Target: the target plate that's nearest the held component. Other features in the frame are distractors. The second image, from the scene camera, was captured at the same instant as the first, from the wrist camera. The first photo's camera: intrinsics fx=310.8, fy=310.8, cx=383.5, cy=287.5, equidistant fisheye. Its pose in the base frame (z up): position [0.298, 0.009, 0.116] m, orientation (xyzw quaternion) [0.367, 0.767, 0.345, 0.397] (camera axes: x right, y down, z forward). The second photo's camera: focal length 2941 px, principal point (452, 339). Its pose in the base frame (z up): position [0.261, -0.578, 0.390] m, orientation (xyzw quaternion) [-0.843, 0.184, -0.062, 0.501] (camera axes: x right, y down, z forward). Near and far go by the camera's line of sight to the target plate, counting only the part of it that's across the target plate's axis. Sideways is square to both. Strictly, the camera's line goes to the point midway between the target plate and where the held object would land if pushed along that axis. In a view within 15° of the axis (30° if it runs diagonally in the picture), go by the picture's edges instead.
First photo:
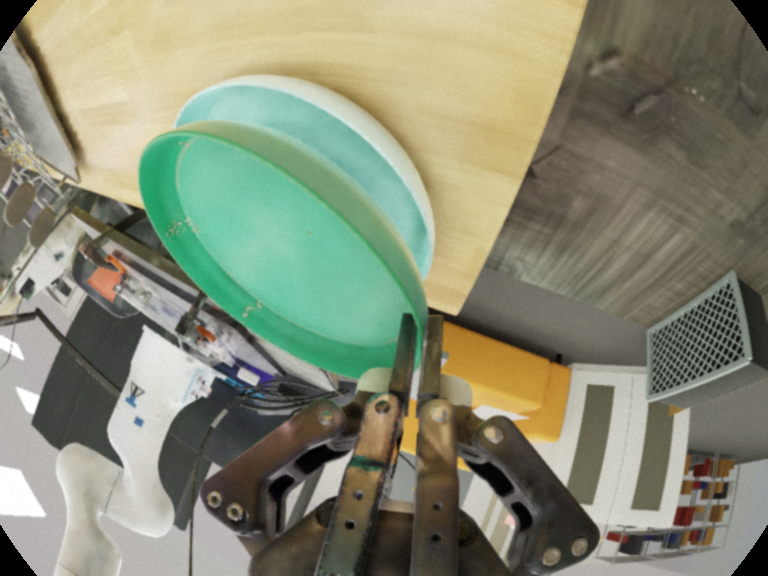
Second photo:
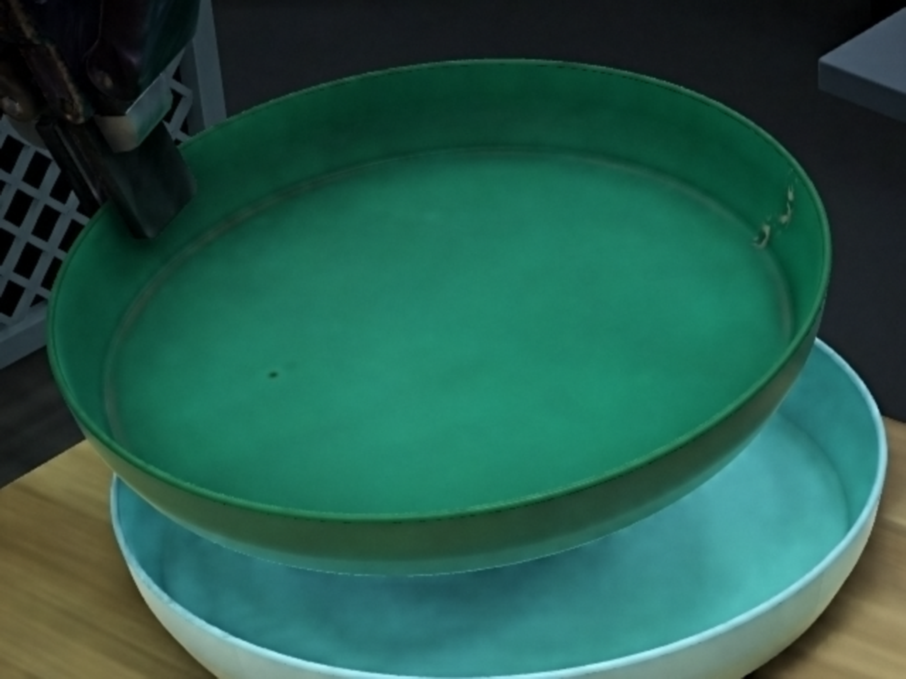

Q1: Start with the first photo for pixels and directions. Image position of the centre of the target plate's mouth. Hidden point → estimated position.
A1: (283, 220)

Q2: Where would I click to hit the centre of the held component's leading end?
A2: (281, 258)

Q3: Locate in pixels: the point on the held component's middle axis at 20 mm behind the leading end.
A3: (261, 284)

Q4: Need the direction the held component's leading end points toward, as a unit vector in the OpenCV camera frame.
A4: [0.40, -0.75, 0.53]

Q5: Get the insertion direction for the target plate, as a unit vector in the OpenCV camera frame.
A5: [0.36, -0.82, 0.45]

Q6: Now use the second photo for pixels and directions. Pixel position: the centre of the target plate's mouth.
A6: (496, 450)

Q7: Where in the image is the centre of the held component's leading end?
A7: (446, 346)

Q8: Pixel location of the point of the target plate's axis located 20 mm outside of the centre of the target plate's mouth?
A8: (489, 378)

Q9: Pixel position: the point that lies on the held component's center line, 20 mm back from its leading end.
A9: (436, 277)

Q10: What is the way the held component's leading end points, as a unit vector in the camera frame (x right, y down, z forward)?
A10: [0.12, 0.80, 0.58]

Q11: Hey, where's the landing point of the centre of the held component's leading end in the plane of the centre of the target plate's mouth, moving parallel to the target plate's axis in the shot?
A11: (455, 433)

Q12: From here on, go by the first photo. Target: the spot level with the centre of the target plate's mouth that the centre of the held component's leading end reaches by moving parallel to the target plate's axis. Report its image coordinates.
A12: (302, 226)

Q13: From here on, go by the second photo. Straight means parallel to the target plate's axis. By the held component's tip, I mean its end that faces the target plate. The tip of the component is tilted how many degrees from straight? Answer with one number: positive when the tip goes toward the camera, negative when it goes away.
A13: -6°

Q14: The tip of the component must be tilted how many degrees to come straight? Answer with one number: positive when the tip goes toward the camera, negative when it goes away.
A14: +6°

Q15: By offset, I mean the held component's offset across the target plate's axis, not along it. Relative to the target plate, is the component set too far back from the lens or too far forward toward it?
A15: Too far back from the lens, 9.5 mm.

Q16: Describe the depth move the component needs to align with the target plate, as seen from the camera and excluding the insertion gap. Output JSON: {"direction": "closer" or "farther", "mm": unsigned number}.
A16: {"direction": "closer", "mm": 9.5}

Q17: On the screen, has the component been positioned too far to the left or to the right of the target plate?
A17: It has been positioned too far to the left.
